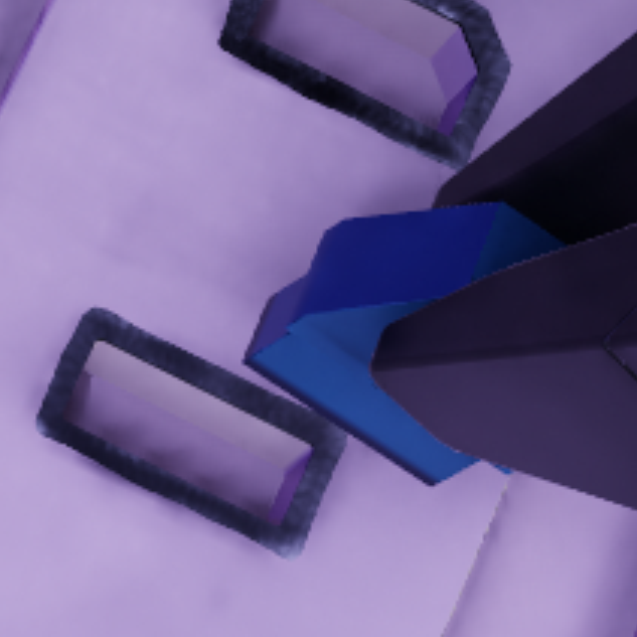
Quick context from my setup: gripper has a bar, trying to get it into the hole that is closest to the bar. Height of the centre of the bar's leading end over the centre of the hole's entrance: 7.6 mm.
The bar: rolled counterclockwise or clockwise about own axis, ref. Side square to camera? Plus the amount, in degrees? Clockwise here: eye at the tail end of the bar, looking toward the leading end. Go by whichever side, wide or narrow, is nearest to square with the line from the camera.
31 degrees counterclockwise

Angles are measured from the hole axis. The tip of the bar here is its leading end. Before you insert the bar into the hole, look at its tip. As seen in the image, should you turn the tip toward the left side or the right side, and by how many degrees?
The right side, 16 degrees

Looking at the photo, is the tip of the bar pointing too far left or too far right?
It's pointing too far left.

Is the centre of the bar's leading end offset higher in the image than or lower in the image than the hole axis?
higher

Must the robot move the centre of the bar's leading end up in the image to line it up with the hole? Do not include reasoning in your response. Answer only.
no

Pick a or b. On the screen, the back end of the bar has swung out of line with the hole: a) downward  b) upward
b
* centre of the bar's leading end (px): [350, 393]
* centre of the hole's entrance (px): [189, 431]
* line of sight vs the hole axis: 19 degrees
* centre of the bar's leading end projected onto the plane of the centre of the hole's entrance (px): [324, 415]
